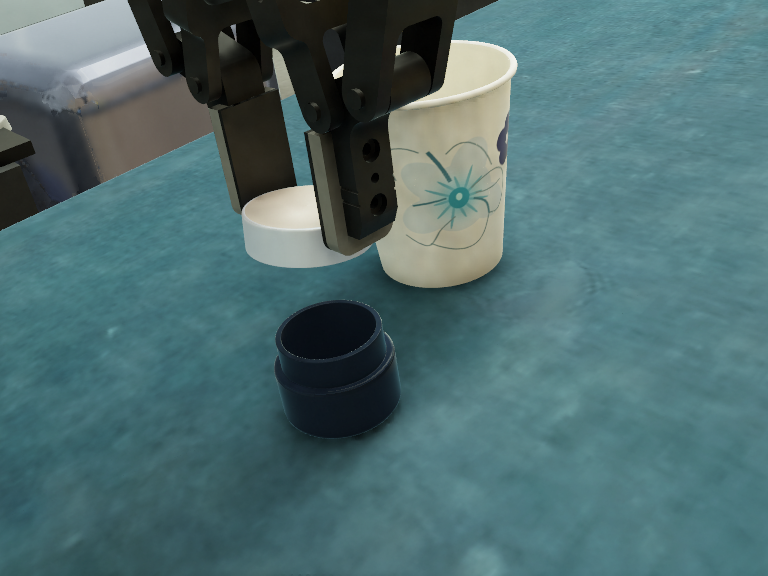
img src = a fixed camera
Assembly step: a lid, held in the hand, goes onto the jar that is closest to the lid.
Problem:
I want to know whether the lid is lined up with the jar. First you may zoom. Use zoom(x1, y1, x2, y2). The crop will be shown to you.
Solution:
zoom(170, 170, 430, 430)
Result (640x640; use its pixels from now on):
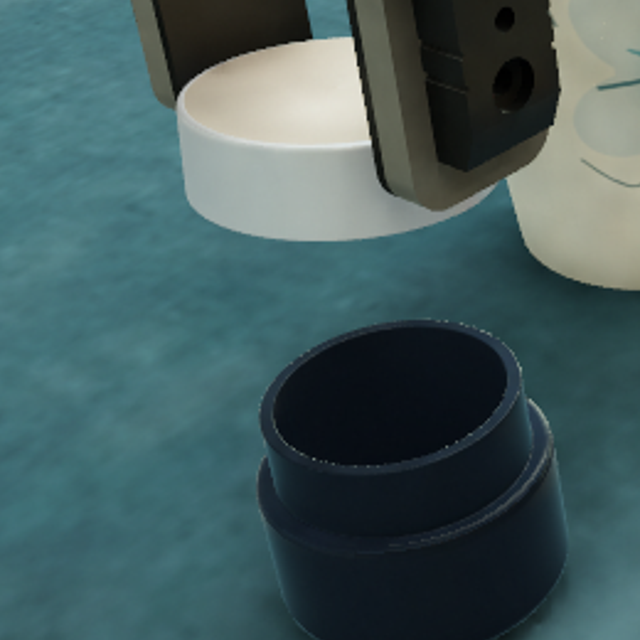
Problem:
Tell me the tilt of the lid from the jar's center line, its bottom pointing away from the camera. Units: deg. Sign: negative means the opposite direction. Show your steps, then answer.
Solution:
Bottom at [344, 177]
10 mm back along its center line: [338, 103]
If it were straight, that would be at [329, 107]
The difference has a component of 3.5 px further from the camera
At about 3.54 px/mm, that's 3.5 / 3.54 = 1.0 mm
Its top leans asin(1.0 / 10) = 6° that way, so its bottom points nearer to the camera
Final answer: -6
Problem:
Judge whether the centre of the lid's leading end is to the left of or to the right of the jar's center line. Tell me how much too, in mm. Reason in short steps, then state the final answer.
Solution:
Bottom at [344, 177], jar at [389, 392]
Gap along the axis ≈ 33.5 mm
Pushed straight on, it lands at [389, 391]
Its miss has a component of 0.1 px to the left
Scale that way ≈ 7.4 px/mm
Offset = 0.1 / 7.4 = 0.0 mm
Final answer: 0.0 mm
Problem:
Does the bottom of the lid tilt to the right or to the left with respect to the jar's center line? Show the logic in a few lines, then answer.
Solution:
Bottom at [344, 177]
10 mm back along its center line: [338, 103]
If it were straight, that would be at [329, 107]
The difference has a component of 9.3 px to the right
At about 8.03 px/mm, that's 9.3 / 8.03 = 1.2 mm
Its top leans asin(1.2 / 10) = 7° that way, so its bottom points to the left
Final answer: left
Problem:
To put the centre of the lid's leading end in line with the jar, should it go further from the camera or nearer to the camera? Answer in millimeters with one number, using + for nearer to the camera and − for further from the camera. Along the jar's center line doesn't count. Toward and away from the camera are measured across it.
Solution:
0.4
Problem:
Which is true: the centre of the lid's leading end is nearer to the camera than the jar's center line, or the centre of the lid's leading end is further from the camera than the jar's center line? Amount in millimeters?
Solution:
further, 0.4 mm
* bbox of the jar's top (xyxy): [259, 319, 519, 473]
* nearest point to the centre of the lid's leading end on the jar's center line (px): [344, 178]
